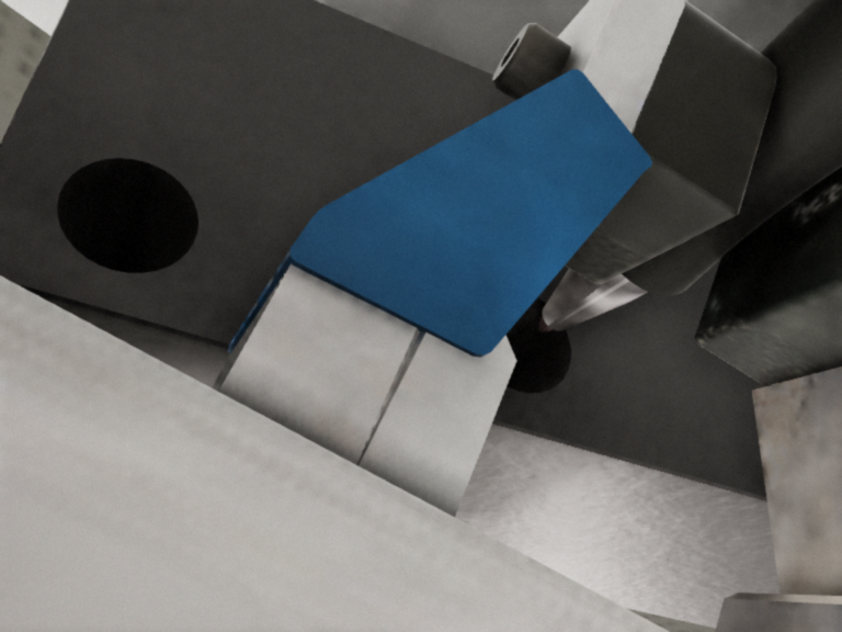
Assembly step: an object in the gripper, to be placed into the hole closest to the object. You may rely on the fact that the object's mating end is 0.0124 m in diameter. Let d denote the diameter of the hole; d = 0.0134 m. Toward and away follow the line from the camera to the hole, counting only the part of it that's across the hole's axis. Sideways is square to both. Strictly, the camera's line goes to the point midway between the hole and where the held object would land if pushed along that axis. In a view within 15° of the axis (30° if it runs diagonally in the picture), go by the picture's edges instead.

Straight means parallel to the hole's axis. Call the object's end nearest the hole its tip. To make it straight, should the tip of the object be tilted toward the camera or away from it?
The tip should be tilted 3.3° away from the camera.

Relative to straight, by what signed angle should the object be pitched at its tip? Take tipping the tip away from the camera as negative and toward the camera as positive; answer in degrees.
-3.3°

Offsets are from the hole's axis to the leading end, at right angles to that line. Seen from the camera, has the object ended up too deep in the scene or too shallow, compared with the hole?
Too deep
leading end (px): [540, 329]
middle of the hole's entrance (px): [520, 338]
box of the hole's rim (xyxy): [468, 287, 571, 393]
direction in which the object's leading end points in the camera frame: [-0.44, 0.47, 0.77]
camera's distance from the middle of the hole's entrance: 10.0 cm
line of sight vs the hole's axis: 40.4°
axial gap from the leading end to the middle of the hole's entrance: 0.3 mm
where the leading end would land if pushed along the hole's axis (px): [539, 330]
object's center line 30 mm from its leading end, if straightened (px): [713, 183]
